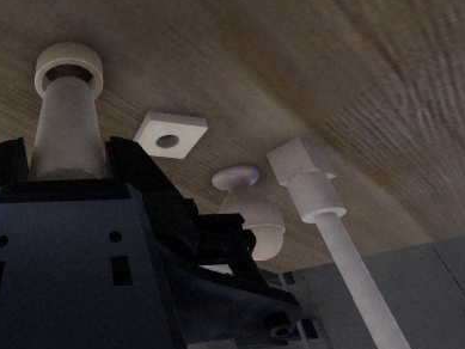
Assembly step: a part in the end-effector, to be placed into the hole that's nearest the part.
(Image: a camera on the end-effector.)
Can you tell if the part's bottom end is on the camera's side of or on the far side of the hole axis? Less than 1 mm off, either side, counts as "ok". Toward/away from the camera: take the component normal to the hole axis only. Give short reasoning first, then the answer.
Leading end at (68,99), hole at (69,85)
Gap along the axis ≈ 9.0 mm
Pushed straight in, it lands at (69,89)
Its miss has a component of 3.2 px away from the camera
Scale that way ≈ 1.2 px/mm
Offset = 3.2 / 1.2 = 2.7 mm
Final answer: far side
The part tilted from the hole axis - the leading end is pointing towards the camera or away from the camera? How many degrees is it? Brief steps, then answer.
If it were straight, the part would be seen about 47° from end-on
It's seen about 22° from end-on
Its back end leans 47 - 22 = 25° towards the camera, so its leading end points away from the camera
Final answer: away, 25°
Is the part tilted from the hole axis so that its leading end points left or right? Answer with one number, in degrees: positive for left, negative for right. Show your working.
Leading end at (68,99)
50 mm back along its center line: (68,142)
If it were straight, that would be at (66,174)
The difference has a component of 1.0 px right
At about 2.14 px/mm, that's 1.0 / 2.14 = 0.5 mm
Its back end leans asin(0.5 / 50) = 1° that way, so its leading end points left
Final answer: 1
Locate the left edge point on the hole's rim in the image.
(41,84)
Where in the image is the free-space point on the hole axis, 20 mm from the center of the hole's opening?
(68,110)
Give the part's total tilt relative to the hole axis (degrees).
24°
